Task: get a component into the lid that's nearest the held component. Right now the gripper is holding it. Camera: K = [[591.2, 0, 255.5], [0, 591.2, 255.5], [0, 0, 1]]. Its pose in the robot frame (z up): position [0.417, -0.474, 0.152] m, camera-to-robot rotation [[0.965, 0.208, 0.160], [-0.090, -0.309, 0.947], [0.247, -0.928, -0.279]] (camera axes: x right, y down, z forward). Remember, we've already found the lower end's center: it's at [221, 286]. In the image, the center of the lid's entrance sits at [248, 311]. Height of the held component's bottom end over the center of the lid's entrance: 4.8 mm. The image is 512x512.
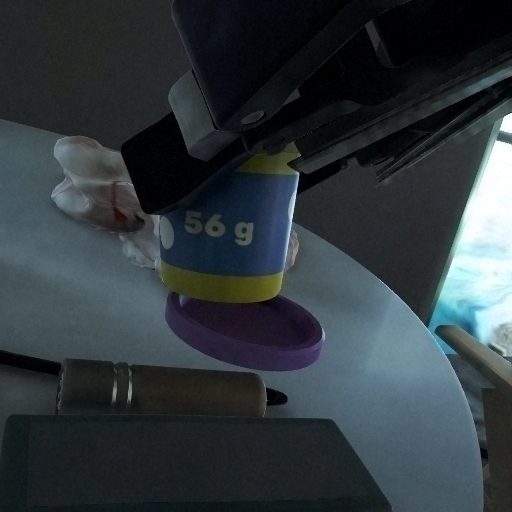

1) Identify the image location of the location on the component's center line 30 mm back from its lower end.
[230, 191]
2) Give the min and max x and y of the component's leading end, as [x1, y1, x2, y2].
[161, 271, 280, 303]
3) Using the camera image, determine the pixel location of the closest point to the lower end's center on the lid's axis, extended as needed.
[252, 297]
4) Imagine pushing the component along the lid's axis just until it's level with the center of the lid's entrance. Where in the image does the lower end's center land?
[217, 299]
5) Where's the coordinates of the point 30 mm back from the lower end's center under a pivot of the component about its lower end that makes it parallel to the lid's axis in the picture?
[244, 195]
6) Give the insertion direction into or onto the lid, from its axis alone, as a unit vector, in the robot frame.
[0.00, 0.00, -1.00]
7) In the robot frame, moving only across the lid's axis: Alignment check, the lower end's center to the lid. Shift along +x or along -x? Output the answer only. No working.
+x
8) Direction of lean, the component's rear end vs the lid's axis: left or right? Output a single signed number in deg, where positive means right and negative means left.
-9
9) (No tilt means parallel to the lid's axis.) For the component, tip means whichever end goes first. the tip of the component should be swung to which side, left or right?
left
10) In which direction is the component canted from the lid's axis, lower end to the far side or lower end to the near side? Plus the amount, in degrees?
Near side, 5 degrees
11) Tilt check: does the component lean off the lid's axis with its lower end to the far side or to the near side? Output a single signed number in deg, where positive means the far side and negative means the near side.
-5
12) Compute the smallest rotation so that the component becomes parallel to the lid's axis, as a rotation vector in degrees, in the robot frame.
[6, 8, 0]
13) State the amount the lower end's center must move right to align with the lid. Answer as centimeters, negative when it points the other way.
1.02
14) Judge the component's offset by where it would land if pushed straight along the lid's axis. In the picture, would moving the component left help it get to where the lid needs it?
No
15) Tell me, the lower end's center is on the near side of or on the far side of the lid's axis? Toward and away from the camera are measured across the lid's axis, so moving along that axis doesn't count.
Far side
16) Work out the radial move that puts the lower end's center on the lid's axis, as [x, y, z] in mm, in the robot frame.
[9.6, -4.9, 0.0]
